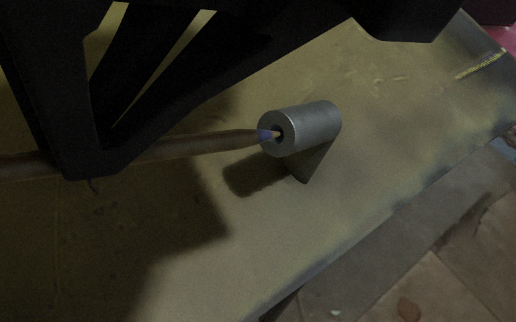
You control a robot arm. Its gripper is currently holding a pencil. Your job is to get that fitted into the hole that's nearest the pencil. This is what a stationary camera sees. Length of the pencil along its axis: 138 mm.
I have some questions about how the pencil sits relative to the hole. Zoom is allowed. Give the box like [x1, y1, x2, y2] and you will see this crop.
[210, 80, 320, 190]
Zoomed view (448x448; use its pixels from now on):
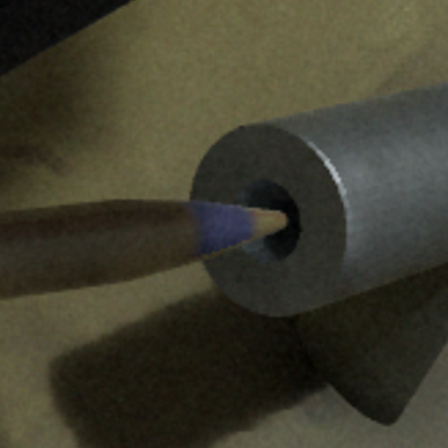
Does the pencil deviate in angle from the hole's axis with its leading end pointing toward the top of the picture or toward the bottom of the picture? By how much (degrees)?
down, 6 degrees
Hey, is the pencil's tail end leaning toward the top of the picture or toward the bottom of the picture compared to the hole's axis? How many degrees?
up, 6 degrees
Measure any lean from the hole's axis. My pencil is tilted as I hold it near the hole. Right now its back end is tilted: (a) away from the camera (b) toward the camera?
a
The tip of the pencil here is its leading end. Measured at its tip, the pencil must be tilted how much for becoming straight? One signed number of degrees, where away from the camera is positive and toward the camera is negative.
+8°
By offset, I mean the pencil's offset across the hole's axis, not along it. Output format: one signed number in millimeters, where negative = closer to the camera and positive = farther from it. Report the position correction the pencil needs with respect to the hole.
4.9
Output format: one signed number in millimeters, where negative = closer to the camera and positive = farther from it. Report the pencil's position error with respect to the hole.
-4.9
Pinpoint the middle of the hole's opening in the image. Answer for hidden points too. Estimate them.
[265, 221]
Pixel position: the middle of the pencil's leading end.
[280, 220]
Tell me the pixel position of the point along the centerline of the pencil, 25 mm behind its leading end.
[64, 247]
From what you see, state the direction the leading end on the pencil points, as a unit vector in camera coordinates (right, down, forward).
[0.74, -0.13, 0.66]
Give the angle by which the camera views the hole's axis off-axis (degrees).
38 degrees
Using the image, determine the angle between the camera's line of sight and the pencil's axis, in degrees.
45 degrees
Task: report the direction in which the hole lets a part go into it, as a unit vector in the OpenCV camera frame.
[0.62, -0.21, 0.76]
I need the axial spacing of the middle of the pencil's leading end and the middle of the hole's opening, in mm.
4.2 mm
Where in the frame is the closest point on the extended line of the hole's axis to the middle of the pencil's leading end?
[238, 228]
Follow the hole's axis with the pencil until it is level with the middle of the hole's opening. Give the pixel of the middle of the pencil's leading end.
[307, 212]
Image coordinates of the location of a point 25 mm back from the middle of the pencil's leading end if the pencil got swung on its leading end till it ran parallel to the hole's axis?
[99, 271]
